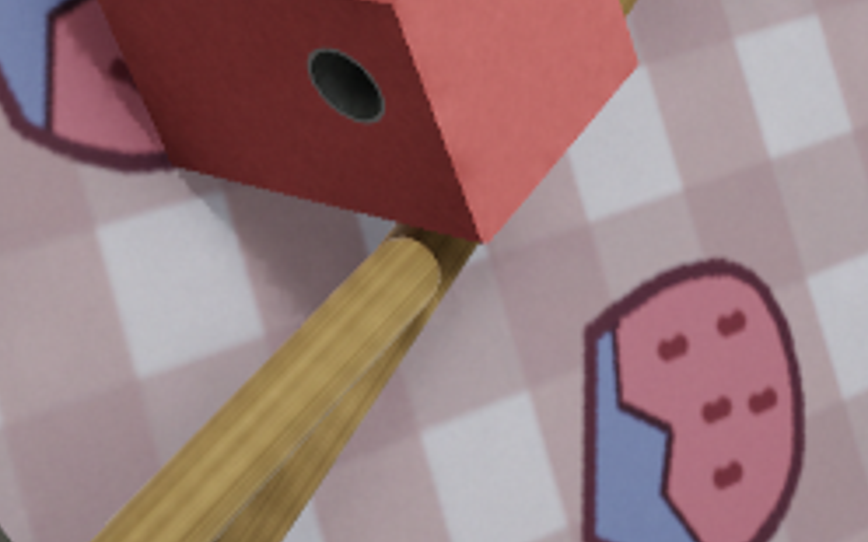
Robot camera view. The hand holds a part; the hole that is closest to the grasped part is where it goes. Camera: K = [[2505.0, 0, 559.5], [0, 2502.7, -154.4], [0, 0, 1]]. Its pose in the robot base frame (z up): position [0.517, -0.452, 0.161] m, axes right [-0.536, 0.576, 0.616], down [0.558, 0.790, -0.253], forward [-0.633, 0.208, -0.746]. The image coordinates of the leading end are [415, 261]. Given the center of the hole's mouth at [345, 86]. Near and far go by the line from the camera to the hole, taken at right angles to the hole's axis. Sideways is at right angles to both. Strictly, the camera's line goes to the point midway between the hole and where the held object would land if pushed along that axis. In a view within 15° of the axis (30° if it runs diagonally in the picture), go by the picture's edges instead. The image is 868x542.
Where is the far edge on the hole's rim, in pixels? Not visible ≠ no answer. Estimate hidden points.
[331, 103]
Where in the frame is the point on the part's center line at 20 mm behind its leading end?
[255, 432]
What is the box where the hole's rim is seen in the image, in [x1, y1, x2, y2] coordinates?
[311, 51, 380, 119]
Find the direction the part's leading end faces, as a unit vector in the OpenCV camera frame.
[0.48, -0.43, 0.77]
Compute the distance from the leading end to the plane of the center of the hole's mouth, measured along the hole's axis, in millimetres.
9 mm
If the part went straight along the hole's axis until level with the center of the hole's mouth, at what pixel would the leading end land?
[486, 179]
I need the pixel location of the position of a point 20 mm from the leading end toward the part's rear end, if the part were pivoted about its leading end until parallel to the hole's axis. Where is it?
[241, 463]
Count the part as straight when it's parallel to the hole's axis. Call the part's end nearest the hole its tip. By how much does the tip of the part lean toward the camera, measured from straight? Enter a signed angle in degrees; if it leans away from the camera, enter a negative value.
-11°
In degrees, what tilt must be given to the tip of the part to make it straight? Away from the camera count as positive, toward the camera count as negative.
-11°
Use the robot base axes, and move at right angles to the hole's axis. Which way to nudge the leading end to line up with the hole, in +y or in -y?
-y
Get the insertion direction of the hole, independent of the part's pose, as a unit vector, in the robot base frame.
[-1.00, 0.00, 0.00]
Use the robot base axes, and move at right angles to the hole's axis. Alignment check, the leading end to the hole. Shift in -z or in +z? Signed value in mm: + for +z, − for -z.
-7
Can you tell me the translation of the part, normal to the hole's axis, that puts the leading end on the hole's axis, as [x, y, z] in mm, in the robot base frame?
[0.0, -10.6, -7.3]
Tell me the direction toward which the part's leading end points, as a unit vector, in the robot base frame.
[-0.98, 0.10, -0.17]
